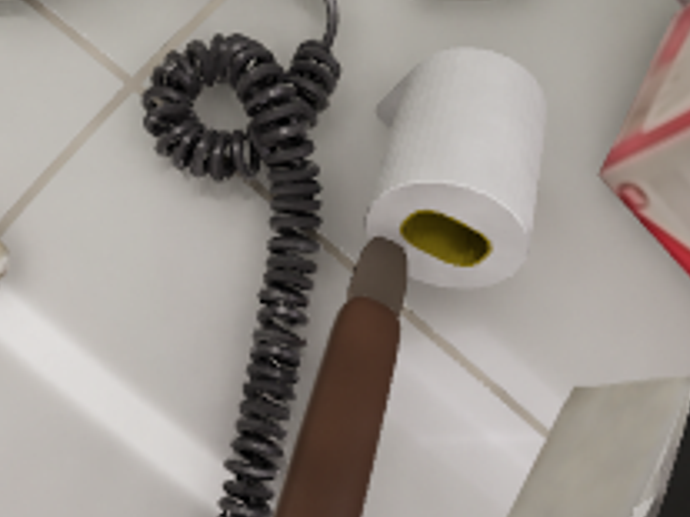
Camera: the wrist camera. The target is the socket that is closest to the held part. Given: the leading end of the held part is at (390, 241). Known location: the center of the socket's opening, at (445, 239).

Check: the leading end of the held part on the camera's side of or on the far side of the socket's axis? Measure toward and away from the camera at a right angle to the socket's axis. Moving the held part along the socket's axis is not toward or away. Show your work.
Leading end at (390, 241), socket at (445, 239)
Gap along the axis ≈ 1.1 mm
Pushed straight in, it lands at (391, 238)
Its miss has a component of 11.6 px away from the camera
Scale that way ≈ 2.33 px/mm
Offset = 11.6 / 2.33 = 5.0 mm
Answer: Far side
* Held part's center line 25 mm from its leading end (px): (370, 316)
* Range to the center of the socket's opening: 22.1 cm
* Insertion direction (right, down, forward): [0.22, -0.84, 0.50]
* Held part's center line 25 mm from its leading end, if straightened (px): (370, 318)
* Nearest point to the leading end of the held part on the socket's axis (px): (445, 242)
